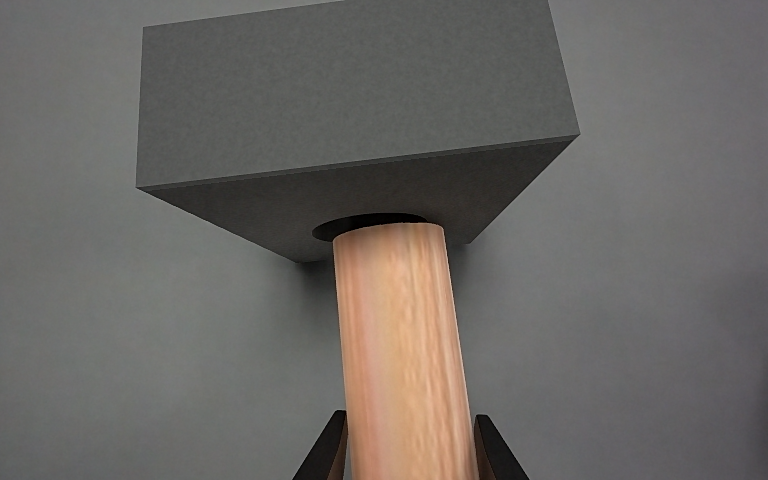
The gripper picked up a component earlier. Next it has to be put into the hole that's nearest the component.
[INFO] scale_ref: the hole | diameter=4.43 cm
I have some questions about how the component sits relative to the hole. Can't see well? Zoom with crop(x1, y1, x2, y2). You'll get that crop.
crop(210, 110, 580, 480)
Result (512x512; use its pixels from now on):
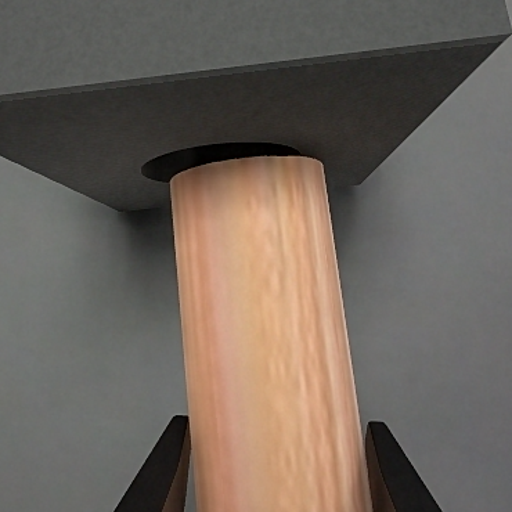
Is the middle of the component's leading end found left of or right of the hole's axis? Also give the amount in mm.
Right, 6.7 mm
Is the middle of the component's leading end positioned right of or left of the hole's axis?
Right
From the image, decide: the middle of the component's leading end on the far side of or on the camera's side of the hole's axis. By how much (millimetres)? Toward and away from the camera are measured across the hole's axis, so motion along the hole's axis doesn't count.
Far side, 4.0 mm
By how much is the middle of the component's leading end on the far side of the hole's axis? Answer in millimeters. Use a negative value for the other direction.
4.0
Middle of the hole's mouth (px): (221, 166)
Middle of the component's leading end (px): (246, 174)
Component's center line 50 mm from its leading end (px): (266, 357)
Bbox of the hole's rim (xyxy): [140, 142, 300, 184]
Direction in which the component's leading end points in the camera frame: [-0.11, -0.98, 0.19]
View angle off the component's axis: 78°
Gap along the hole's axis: 2.4 mm
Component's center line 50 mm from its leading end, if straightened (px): (266, 358)
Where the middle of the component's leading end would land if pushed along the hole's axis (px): (245, 166)
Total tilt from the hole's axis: 1°
